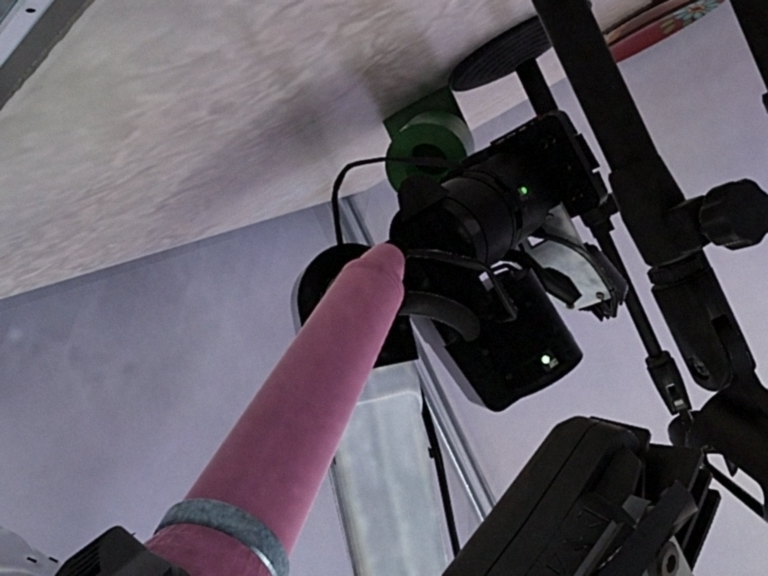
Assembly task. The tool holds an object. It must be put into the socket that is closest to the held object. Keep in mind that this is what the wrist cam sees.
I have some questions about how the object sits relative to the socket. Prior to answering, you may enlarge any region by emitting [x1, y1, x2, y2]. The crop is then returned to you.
[200, 50, 620, 470]
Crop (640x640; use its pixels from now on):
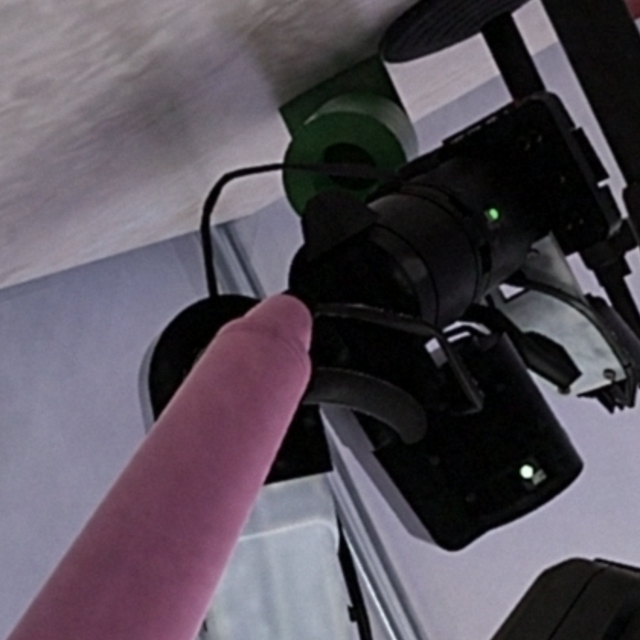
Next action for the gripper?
Tilt the object's tail end 4.0 deg right and 8.9 deg up in the image, pivoting on its leading end. Move the object 12.2 mm left and 4.5 mm down in the image. Then slide it straight in.
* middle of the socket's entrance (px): (344, 176)
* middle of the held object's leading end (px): (285, 317)
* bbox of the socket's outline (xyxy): [311, 142, 378, 208]
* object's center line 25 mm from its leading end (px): (262, 358)
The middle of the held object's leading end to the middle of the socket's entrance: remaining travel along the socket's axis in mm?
Unclear at this size: roughly 192 to 245 mm. A closer look would settle it.
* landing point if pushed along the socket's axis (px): (369, 168)
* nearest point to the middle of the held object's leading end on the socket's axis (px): (246, 327)
